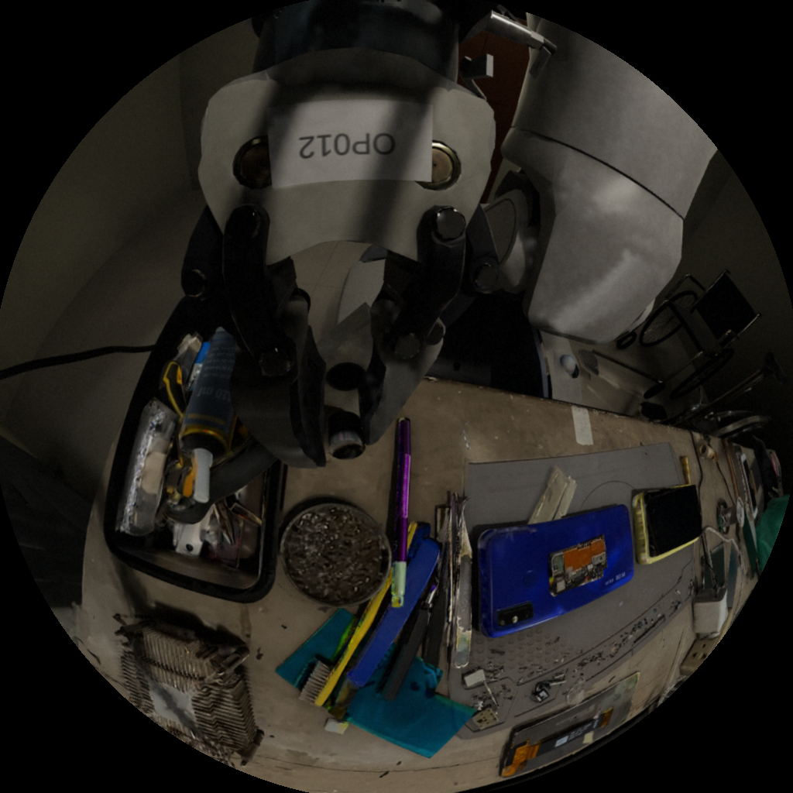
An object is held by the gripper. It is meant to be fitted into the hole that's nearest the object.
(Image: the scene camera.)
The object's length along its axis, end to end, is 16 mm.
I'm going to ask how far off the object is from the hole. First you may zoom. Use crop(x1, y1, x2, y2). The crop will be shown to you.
crop(250, 290, 410, 450)
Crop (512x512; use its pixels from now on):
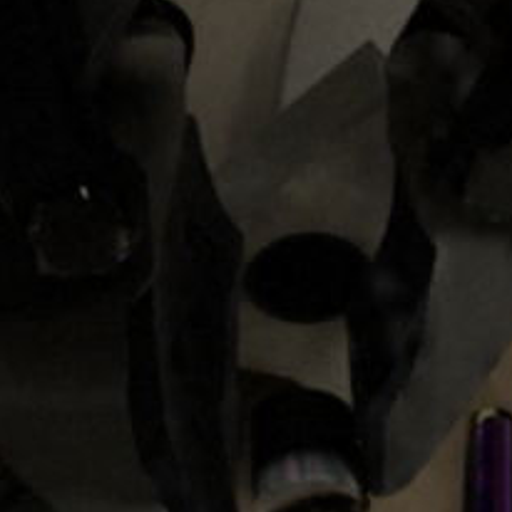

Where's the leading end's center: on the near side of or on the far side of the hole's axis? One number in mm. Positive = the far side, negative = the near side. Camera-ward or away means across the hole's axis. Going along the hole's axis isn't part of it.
-3.8
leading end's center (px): [300, 422]
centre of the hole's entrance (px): [309, 280]
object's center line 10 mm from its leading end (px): [306, 477]
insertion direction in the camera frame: [-0.20, -0.69, 0.70]
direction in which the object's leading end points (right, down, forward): [-0.21, -0.64, 0.74]
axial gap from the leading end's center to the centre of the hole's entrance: 33.8 mm
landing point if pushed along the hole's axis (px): [287, 264]
